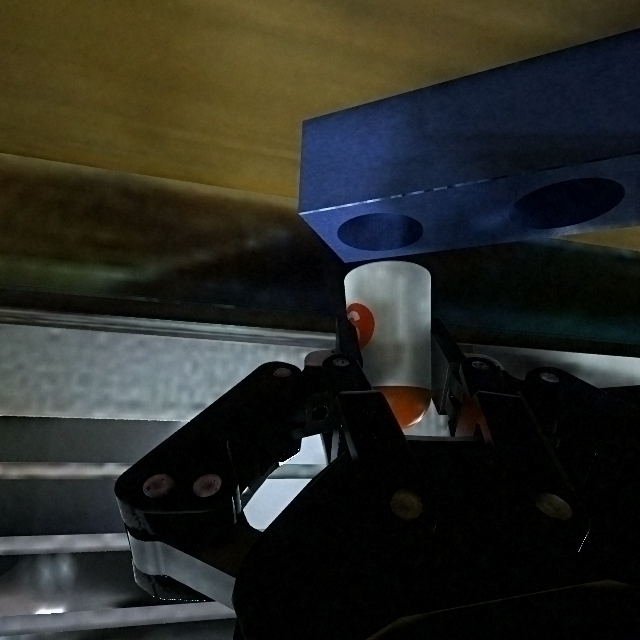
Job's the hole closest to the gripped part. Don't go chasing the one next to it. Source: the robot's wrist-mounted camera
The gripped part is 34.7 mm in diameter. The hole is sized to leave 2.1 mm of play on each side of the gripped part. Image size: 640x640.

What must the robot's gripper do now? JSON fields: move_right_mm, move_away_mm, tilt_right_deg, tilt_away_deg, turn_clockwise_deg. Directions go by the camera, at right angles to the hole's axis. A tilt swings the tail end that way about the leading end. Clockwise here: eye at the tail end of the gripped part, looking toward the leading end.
{"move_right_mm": -2.9, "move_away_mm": 13.4, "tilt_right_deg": -1, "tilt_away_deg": 4, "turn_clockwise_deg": 0}
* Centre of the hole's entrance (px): [379, 233]
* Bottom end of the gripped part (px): [386, 278]
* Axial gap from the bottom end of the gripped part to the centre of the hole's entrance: 26.5 mm
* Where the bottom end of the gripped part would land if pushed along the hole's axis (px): [386, 219]
